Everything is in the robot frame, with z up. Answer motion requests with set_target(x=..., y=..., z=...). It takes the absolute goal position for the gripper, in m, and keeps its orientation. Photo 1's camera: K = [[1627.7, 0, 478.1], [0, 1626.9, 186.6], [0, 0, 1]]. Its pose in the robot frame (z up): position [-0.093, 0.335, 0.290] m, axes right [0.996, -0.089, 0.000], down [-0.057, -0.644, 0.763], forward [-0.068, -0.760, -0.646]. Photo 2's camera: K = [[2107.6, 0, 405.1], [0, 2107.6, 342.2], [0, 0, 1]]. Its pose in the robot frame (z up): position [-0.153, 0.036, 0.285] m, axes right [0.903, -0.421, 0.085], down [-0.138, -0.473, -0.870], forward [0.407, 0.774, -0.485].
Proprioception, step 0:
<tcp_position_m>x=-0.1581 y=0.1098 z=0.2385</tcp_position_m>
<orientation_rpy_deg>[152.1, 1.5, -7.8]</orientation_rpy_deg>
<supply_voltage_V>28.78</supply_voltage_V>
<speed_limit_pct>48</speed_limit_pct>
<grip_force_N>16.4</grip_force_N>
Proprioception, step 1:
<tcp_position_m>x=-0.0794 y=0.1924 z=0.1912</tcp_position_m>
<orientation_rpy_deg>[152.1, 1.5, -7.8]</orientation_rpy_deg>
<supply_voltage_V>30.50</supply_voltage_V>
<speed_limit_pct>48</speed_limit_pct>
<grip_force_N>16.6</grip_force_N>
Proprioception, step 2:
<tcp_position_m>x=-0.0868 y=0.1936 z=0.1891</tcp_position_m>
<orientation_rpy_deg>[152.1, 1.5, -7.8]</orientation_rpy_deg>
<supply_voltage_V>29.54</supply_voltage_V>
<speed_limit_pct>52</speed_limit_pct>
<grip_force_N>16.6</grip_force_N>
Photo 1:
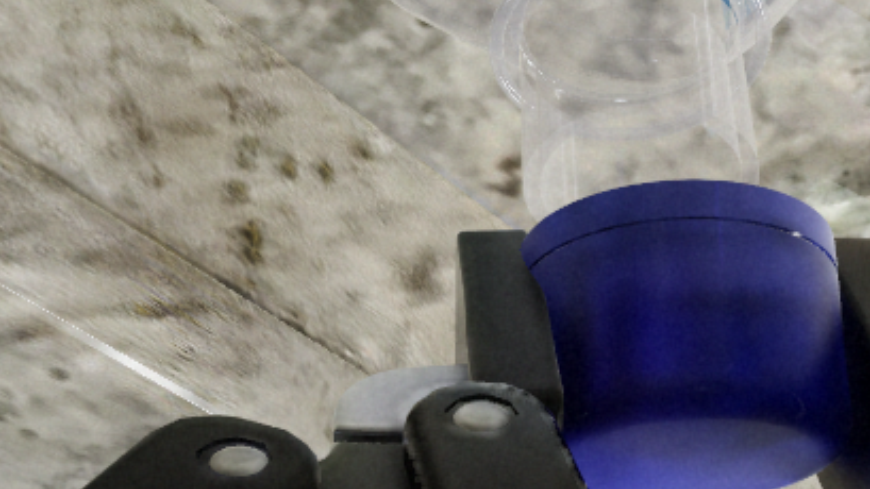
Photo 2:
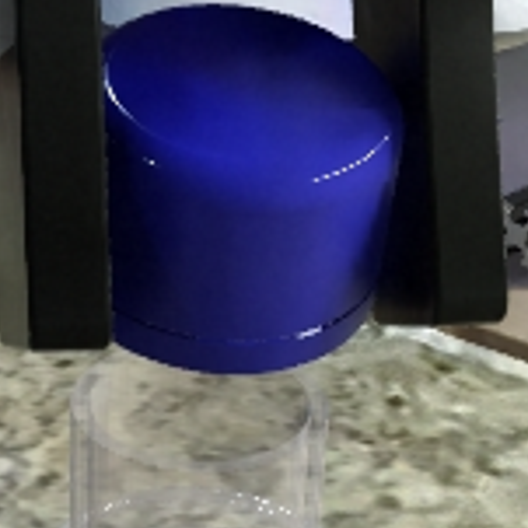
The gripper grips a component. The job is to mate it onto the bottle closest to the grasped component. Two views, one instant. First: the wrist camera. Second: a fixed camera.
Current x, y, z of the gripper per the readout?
x=-0.0868 y=0.1936 z=0.1891
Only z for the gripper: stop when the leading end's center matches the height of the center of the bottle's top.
set_target(x=-0.0868, y=0.1936, z=0.1767)
